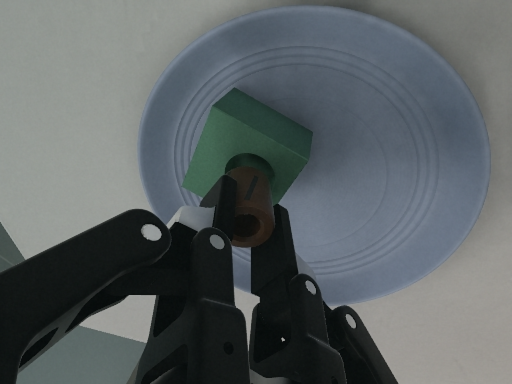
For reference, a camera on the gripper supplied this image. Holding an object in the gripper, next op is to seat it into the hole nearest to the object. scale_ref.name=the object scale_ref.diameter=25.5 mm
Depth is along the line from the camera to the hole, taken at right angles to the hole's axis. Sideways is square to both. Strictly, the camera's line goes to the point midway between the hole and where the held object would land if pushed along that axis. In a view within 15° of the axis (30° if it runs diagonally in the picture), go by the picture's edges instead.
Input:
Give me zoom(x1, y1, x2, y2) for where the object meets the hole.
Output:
zoom(190, 120, 310, 240)
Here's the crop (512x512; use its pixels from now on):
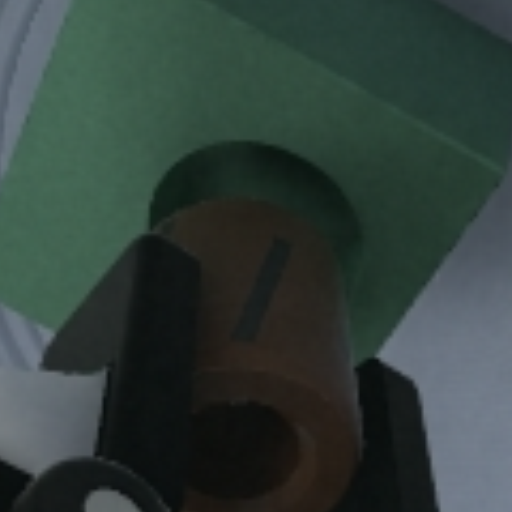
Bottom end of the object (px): (236, 281)
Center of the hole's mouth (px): (253, 242)
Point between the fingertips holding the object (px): (235, 358)
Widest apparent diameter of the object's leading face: 208 px
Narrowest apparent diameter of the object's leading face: 171 px
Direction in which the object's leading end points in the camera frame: [-0.03, -0.58, 0.81]
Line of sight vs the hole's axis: 34°
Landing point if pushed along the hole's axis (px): (250, 252)
